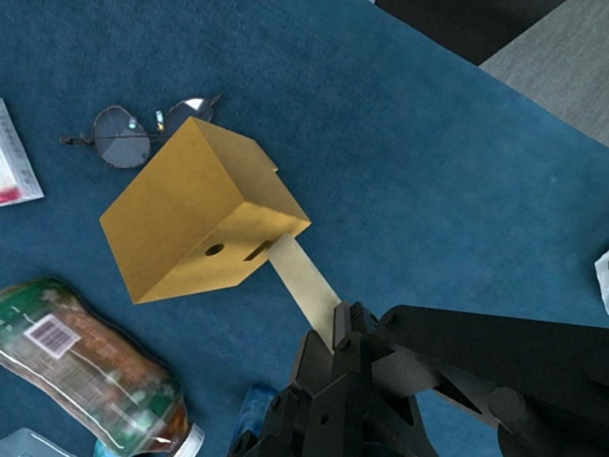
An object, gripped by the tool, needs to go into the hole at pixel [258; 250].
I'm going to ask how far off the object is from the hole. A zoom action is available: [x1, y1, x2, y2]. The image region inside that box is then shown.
[190, 180, 350, 340]
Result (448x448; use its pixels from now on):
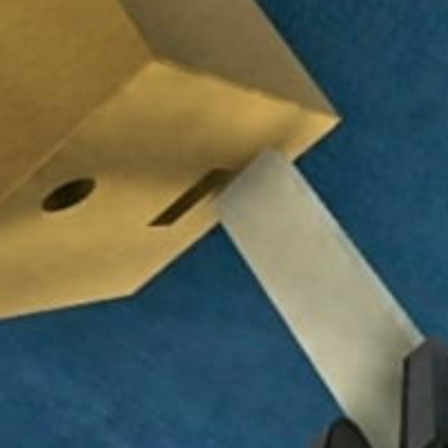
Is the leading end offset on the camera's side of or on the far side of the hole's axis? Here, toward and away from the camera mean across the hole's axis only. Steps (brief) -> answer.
Leading end at [247, 178], hole at [191, 198]
Gap along the axis ≈ 1.5 mm
Pushed straight in, it lands at [244, 173]
Its miss has a component of 7.4 px away from the camera
Scale that way ≈ 1.45 px/mm
Offset = 7.4 / 1.45 = 5.1 mm
Answer: far side
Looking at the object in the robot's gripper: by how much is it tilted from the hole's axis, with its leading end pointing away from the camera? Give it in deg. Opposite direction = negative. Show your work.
If it were straight, the object would be seen about 72° from end-on
It's seen about 62° from end-on
Its rear end leans 72 - 62 = 10° towards the camera, so its leading end points away from the camera
Answer: +10
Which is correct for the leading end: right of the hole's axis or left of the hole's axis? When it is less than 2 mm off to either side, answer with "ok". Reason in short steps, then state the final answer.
Leading end at [247, 178], hole at [191, 198]
Gap along the axis ≈ 1.5 mm
Pushed straight in, it lands at [244, 173]
Its miss has a component of 57.6 px right
Scale that way ≈ 4.61 px/mm
Offset = 57.6 / 4.61 = 12.5 mm
Answer: right
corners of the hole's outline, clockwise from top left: [145, 226], [213, 168], [236, 170], [170, 225]
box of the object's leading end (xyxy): [209, 147, 285, 208]
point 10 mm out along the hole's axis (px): [215, 236]
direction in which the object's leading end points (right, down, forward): [-0.55, -0.70, 0.45]
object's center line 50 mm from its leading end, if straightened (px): [376, 374]
